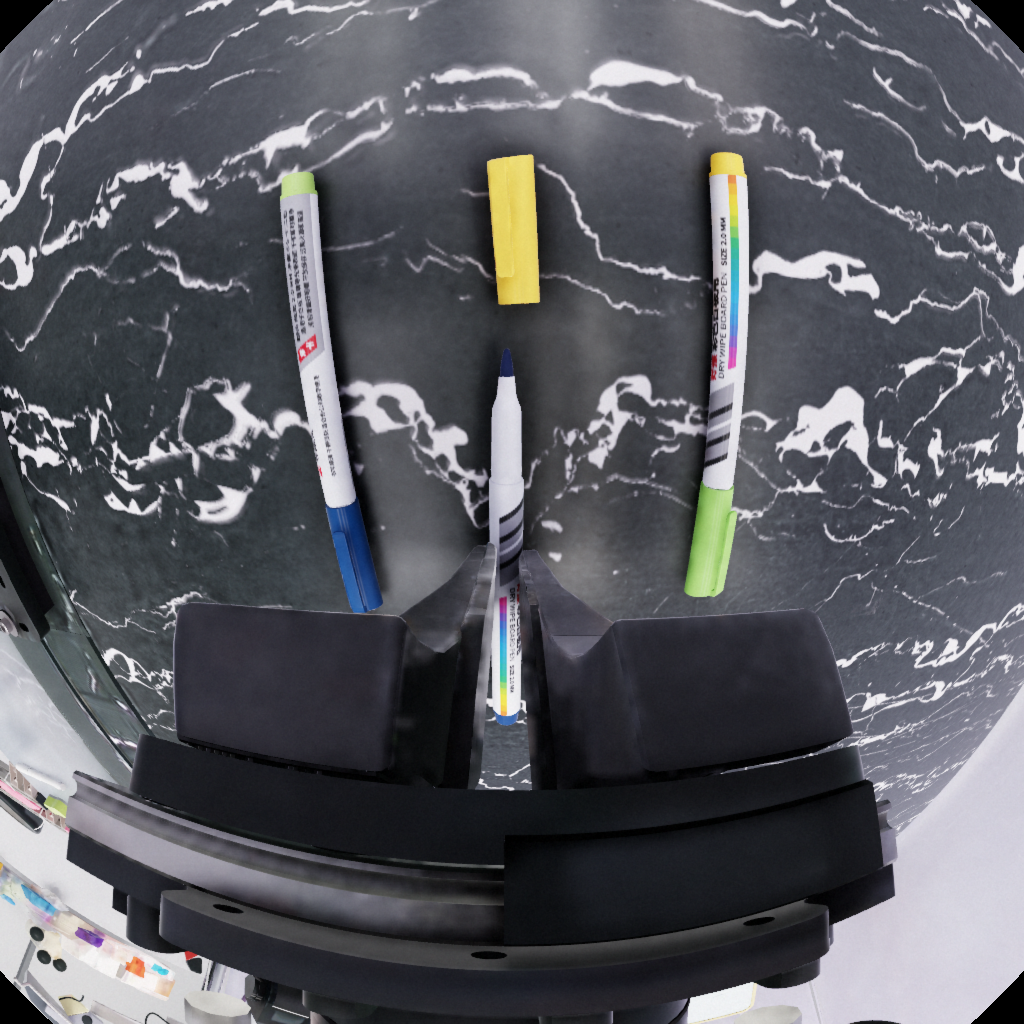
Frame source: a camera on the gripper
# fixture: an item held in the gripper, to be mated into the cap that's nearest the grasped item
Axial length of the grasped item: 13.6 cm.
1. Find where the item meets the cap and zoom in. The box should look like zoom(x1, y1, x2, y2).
zoom(410, 290, 600, 480)
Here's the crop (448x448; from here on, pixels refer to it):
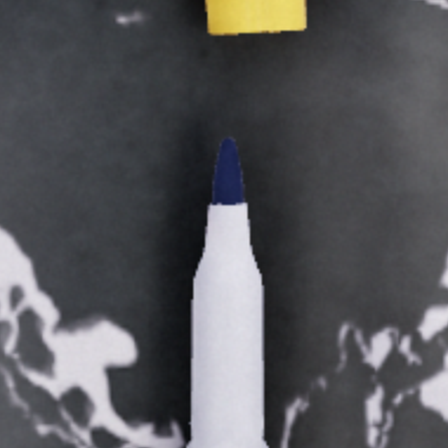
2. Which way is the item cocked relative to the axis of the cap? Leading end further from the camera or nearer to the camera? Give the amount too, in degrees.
3° further
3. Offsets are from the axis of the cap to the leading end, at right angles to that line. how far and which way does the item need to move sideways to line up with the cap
4.0 mm right
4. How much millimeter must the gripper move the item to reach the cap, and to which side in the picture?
4.0 mm to the right
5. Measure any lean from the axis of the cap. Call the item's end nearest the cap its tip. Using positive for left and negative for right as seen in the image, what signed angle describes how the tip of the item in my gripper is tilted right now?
-4°
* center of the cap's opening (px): (257,30)
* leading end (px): (228,137)
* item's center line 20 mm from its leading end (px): (227,309)
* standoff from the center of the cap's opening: 0.0118 m
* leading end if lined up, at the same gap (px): (263,132)
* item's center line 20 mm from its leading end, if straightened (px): (239,307)
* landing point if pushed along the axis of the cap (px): (221,33)
